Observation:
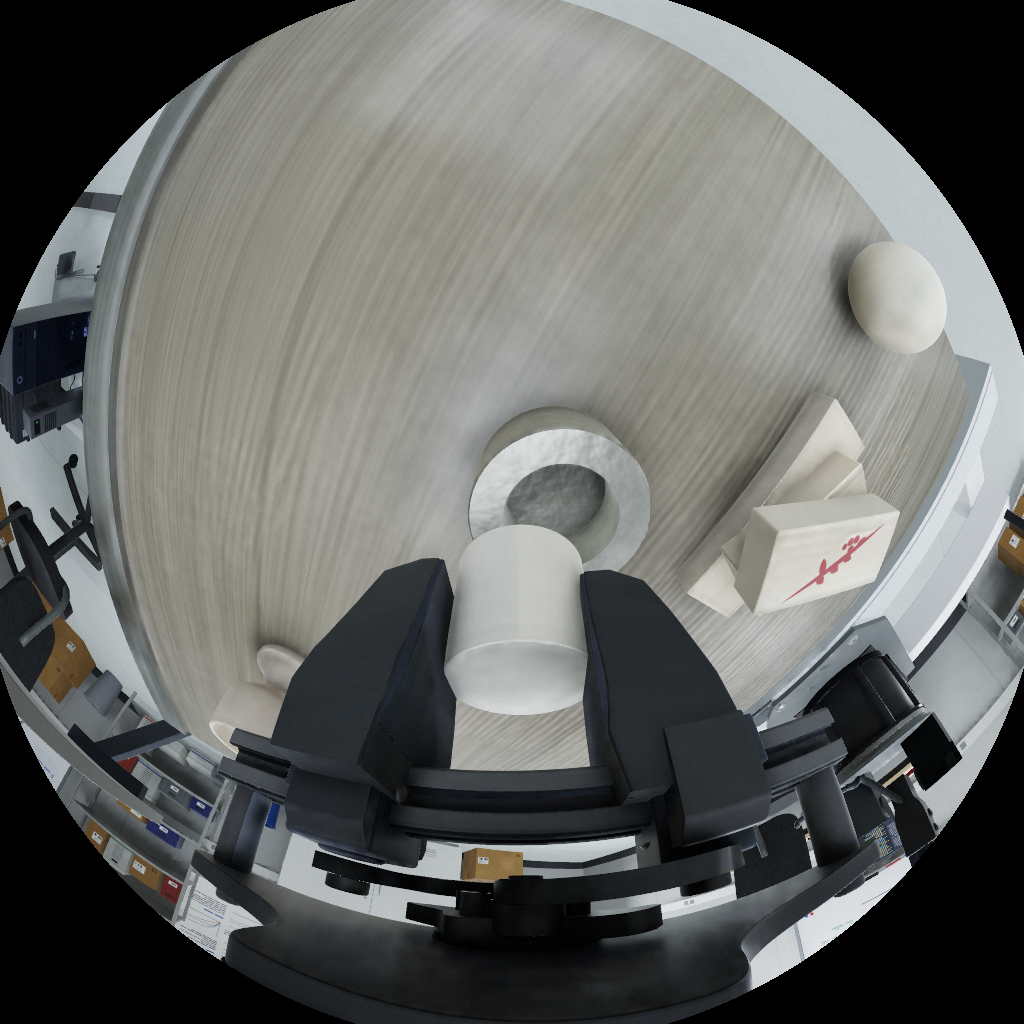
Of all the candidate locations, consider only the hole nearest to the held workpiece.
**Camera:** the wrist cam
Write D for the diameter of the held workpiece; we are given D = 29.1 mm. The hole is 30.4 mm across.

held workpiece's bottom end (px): [520, 572]
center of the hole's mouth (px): [561, 519]
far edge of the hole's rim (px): [565, 568]
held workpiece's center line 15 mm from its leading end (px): [521, 622]
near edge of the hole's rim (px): [557, 463]
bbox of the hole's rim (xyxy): [502, 464, 619, 568]
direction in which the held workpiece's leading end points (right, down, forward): [0.01, -0.58, 0.81]
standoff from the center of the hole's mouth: 12 mm
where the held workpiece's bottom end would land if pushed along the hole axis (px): [520, 545]
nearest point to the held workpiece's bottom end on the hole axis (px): [567, 545]
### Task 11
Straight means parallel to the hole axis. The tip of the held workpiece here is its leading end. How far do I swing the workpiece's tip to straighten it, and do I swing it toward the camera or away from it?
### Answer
8.9°, away from the camera
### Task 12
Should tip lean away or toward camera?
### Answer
away
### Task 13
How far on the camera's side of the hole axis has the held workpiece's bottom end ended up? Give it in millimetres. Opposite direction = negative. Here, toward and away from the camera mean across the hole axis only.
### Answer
-6
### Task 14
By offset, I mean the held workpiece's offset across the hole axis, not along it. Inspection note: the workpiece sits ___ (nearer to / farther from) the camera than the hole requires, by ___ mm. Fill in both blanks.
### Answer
Farther from, 6 mm
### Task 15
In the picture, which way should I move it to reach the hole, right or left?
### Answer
right
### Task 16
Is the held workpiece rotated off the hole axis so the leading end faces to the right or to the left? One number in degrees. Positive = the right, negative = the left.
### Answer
0.9
